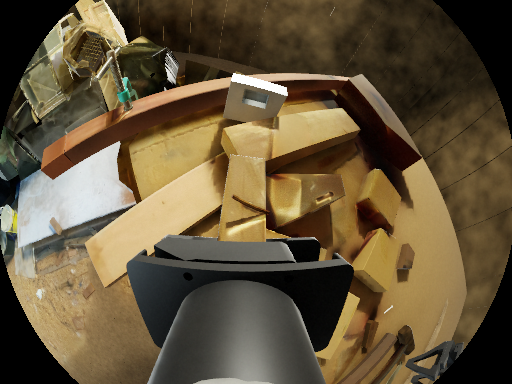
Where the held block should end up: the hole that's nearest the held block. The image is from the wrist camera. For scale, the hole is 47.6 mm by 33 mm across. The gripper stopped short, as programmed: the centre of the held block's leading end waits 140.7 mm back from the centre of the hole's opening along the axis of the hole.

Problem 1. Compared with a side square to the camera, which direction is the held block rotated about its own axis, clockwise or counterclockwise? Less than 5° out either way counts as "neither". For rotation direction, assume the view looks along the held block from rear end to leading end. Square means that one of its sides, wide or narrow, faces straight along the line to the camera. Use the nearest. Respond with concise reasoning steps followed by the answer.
Across its leading end, its midline runs from [230, 162] to [265, 167]
Square to the camera, that would run from [230, 163] to [265, 166]
So it's rolled about 2° clockwise
So: neither

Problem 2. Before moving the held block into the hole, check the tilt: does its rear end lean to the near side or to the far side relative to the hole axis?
Near side

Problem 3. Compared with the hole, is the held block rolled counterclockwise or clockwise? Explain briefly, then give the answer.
Across its leading end, its midline runs from [230, 162] to [265, 167]
Matched to the hole, that would run from [230, 161] to [264, 169]
So it's rolled about 9° counterclockwise
So: Counterclockwise
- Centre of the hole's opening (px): [255, 99]
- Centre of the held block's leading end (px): [247, 165]
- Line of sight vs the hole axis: 37°
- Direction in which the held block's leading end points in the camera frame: [0.04, -0.80, 0.59]
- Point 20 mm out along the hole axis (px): [254, 105]
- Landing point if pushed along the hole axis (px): [255, 99]
